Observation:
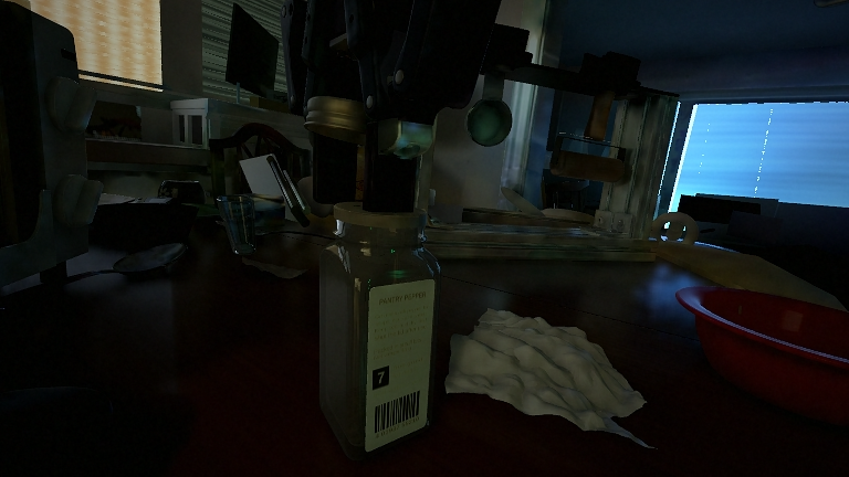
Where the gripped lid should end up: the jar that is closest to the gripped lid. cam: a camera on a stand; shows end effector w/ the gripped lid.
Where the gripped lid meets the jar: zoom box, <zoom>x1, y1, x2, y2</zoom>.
<zoom>220, 30, 490, 300</zoom>
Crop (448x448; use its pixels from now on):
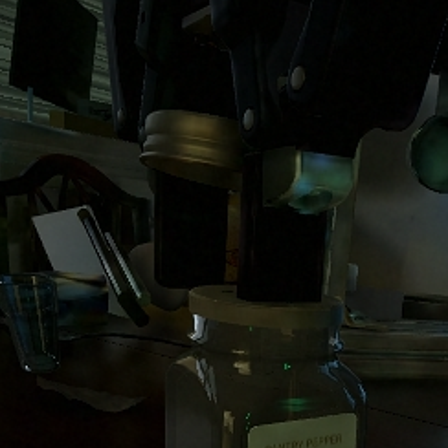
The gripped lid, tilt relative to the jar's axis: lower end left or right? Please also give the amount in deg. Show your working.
Lower end at (226, 181)
10 mm back along its center line: (232, 144)
If it were straight, that would be at (228, 143)
The difference has a component of 3.5 px right
At about 3.8 px/mm, that's 3.5 / 3.8 = 0.9 mm
Its back end leans asin(0.9 / 10) = 5° that way, so its lower end points left
=> Left, 5°
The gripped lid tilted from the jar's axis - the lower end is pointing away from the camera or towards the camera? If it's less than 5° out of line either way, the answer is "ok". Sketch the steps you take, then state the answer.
If it were straight, the gripped lid would be seen about 93° from end-on
It's seen about 96° from end-on
Its back end leans 96 - 93 = 3° away from the camera, so its lower end points towards the camera
=> ok
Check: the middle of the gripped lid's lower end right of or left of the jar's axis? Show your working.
Lower end at (226, 181), jar at (267, 294)
Gap along the axis ≈ 28.4 mm
Pushed straight on, it lands at (220, 285)
Its miss has a component of 47.7 px left
Scale that way ≈ 3.73 px/mm
Offset = 47.7 / 3.73 = 12.8 mm
=> Left
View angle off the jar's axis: 83°
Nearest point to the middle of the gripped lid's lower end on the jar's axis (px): (275, 184)
